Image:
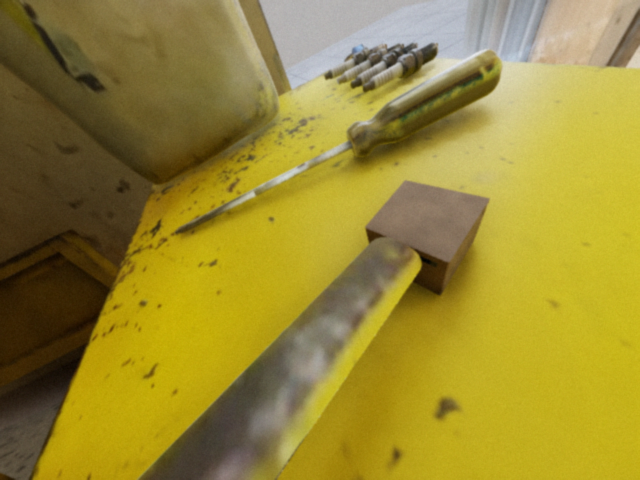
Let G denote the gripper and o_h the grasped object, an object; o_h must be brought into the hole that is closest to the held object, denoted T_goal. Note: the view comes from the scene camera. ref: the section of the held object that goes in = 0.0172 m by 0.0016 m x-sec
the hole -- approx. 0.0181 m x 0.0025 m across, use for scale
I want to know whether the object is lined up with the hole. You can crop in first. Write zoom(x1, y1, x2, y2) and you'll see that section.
zoom(210, 190, 440, 420)
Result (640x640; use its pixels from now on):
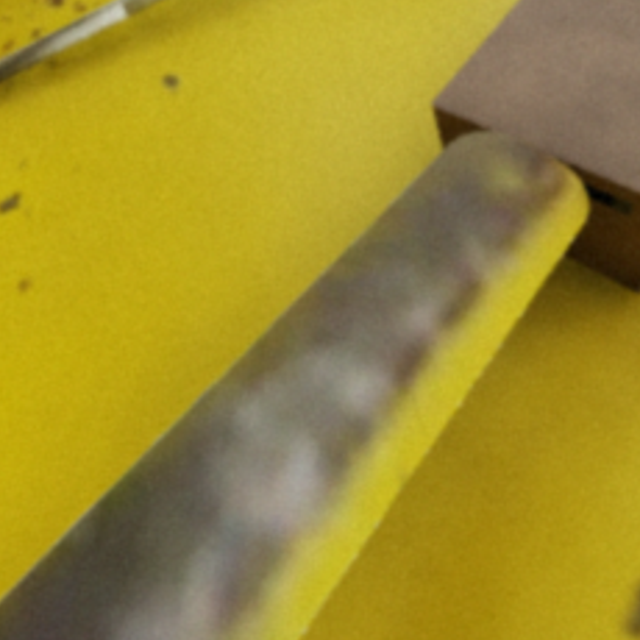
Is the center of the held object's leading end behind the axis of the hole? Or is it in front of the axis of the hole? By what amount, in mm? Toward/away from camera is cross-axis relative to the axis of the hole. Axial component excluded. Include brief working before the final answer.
Leading end at (537, 153), hole at (543, 171)
Gap along the axis ≈ 2.2 mm
Pushed straight in, it lands at (546, 140)
Its miss has a component of 27.6 px toward the viewer
Scale that way ≈ 4.0 px/mm
Offset = 27.6 / 4.0 = 6.9 mm
Answer: 6.9 mm in front
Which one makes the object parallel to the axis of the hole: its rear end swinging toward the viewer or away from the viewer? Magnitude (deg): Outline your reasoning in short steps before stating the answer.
If it were straight, the object would be seen about 60° from end-on
It's seen about 45° from end-on
Its rear end leans 60 - 45 = 15° toward the viewer, so its leading end points away from the viewer
Answer: 15° away
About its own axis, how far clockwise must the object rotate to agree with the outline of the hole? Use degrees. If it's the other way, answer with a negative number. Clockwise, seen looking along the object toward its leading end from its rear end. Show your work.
Across its leading end, its midline runs from (492, 128) to (585, 179)
Matched to the hole, that would run from (491, 135) to (588, 172)
So it's rolled about 11° clockwise
Answer: -11
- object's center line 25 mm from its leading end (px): (419, 292)
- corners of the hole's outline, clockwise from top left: (482, 139), (614, 197), (612, 207), (484, 150)
